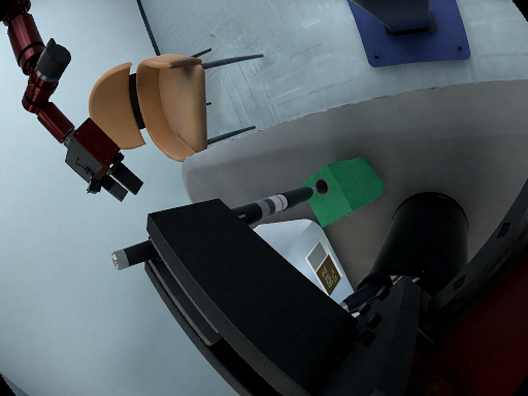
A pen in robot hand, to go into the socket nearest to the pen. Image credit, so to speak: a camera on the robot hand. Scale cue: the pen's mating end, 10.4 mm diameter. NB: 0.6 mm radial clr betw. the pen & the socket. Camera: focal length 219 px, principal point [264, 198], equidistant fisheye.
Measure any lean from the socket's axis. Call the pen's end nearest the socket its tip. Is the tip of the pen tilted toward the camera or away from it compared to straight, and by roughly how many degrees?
Away from the camera, 17°
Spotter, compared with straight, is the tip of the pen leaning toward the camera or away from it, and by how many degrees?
Away from the camera, 17°
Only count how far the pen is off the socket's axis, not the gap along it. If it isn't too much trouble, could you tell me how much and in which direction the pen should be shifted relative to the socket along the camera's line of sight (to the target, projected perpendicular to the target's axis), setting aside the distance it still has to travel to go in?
4.8 mm toward the camera
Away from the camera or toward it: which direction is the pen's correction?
Toward the camera.
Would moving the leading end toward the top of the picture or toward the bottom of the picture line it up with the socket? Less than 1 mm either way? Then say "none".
none
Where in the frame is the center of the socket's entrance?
[321, 187]
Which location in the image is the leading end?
[315, 189]
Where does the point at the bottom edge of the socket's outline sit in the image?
[323, 194]
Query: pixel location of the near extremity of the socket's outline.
[327, 185]
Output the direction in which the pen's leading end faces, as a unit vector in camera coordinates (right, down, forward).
[0.59, -0.18, 0.79]
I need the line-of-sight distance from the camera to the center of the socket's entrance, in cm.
16.9 cm
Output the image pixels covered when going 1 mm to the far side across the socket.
1.0
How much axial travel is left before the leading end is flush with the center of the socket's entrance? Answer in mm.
2.0 mm
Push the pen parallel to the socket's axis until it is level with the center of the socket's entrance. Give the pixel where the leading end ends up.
[317, 188]
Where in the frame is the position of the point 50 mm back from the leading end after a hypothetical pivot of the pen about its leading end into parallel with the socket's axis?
[264, 204]
